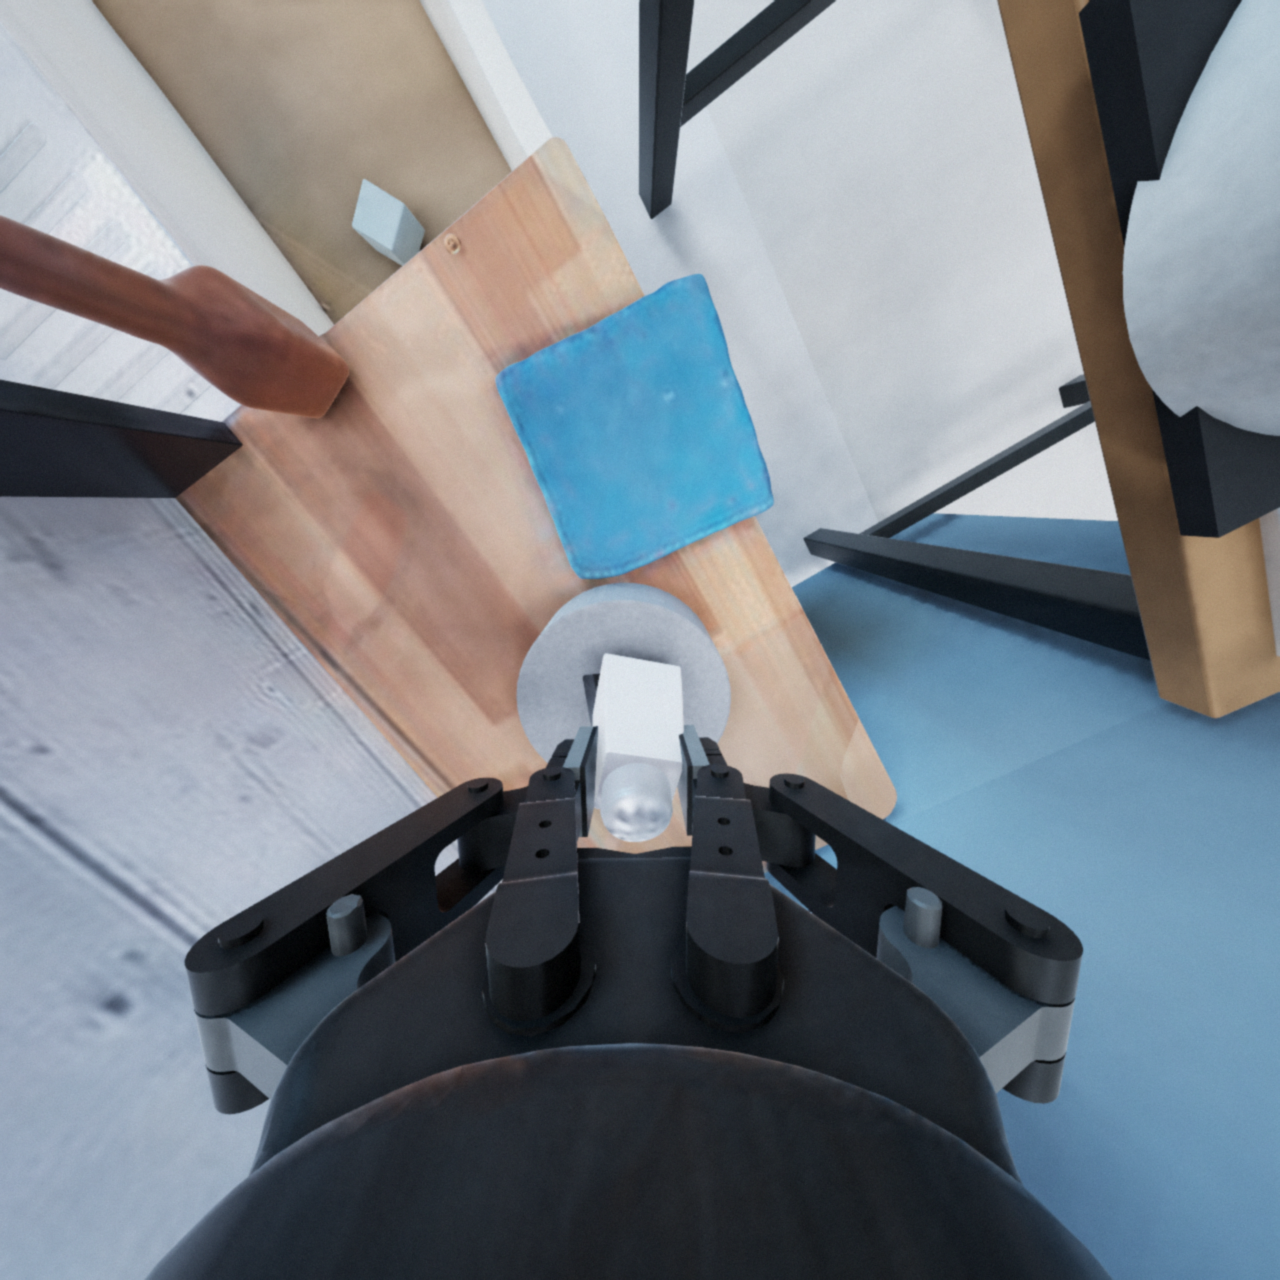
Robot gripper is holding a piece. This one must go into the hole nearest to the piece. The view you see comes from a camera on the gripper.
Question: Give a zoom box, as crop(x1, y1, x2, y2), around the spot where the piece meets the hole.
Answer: crop(450, 600, 820, 970)
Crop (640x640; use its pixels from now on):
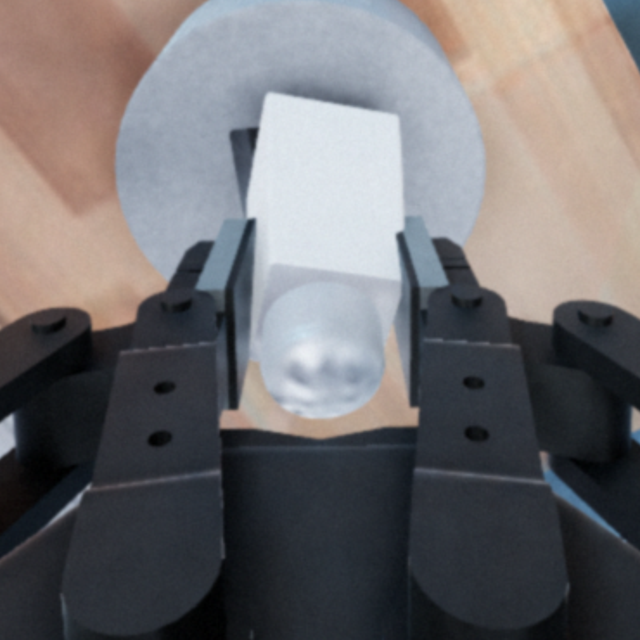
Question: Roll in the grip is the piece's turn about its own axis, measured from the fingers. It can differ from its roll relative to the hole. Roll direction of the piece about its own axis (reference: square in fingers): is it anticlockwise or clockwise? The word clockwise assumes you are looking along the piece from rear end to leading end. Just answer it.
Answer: clockwise
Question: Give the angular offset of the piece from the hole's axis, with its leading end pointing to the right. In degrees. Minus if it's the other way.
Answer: -1
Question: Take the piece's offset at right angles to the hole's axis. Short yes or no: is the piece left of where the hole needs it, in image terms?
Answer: No
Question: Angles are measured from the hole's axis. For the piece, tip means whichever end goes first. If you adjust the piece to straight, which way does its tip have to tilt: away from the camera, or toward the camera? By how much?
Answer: Away from the camera, 7 degrees
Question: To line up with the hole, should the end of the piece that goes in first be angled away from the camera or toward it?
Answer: away
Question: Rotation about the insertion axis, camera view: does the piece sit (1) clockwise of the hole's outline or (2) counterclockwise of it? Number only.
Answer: 1
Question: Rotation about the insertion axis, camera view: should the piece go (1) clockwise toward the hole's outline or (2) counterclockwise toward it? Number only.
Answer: 2
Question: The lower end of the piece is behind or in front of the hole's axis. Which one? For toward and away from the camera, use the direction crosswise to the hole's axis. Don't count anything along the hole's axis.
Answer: in front
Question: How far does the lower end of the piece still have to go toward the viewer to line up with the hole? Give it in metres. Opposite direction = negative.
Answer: -0.0120
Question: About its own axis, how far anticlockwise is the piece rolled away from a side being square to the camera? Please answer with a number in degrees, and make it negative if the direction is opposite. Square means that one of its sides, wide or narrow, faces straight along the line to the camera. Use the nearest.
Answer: -11
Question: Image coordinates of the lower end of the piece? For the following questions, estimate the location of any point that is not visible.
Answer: (320, 159)
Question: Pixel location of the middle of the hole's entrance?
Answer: (300, 181)
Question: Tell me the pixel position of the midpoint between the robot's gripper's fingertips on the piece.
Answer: (323, 271)
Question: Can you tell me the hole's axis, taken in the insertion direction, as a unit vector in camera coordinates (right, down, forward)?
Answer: [0.00, -0.32, 0.95]
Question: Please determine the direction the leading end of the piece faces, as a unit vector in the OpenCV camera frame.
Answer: [-0.01, -0.43, 0.90]
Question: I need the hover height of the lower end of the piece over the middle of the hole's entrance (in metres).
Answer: 0.0100 m
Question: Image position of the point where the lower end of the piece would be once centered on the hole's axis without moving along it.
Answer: (299, 198)
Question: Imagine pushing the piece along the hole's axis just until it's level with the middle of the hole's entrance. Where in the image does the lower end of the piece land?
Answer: (320, 143)
